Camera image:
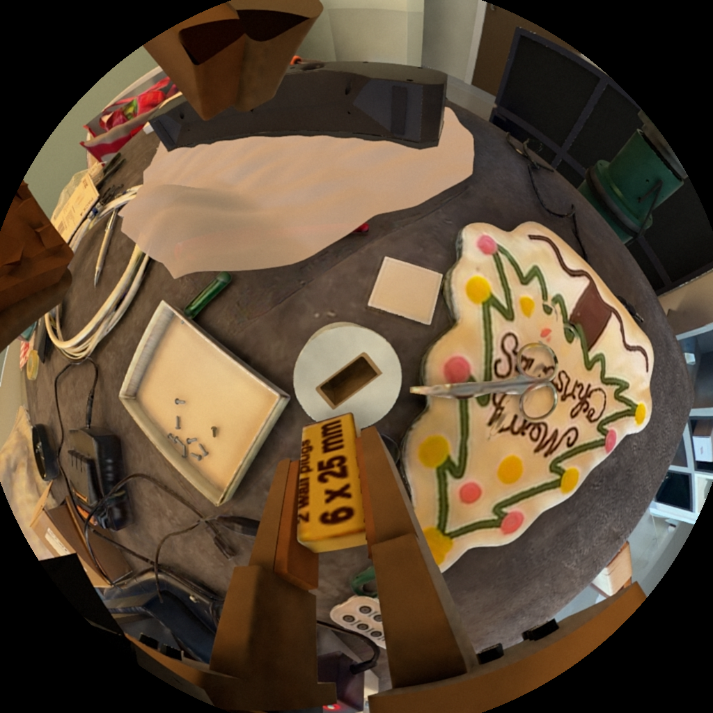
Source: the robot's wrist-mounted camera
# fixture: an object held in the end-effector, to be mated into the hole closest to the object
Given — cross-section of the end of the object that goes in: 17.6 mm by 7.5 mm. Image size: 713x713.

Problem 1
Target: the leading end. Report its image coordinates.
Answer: x=331, y=425
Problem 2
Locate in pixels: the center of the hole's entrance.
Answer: x=348, y=381
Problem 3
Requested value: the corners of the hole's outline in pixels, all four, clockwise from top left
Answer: x=319, y=387, x=362, y=354, x=377, y=374, x=334, y=406
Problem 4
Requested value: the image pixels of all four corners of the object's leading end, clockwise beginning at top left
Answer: x=302, y=424, x=353, y=409, x=359, y=425, x=311, y=439
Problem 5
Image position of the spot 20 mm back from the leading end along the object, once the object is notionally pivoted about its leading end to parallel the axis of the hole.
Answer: x=333, y=457
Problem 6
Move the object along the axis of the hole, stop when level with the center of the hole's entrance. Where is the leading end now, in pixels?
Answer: x=330, y=414
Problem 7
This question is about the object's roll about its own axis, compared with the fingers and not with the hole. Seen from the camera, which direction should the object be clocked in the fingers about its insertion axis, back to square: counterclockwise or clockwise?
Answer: counterclockwise
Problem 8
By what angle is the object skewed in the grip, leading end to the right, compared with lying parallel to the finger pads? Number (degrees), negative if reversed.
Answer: 1
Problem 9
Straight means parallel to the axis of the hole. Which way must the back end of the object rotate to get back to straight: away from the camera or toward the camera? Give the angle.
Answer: Toward the camera, 15°
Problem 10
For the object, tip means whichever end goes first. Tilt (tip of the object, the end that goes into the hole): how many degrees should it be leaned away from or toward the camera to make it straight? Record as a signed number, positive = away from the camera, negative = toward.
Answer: 15°
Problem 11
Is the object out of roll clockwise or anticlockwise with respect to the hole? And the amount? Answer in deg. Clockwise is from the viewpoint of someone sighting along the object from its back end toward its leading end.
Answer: 18 degrees clockwise
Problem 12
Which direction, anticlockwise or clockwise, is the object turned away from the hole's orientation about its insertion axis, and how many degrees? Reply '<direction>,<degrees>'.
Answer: clockwise,18
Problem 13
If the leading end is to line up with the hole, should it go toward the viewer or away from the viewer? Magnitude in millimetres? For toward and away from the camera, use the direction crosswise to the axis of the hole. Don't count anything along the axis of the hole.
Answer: 12 mm toward
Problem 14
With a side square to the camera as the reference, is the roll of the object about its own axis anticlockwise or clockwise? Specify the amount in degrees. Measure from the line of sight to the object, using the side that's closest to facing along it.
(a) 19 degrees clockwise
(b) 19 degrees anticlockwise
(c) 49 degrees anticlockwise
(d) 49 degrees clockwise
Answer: b
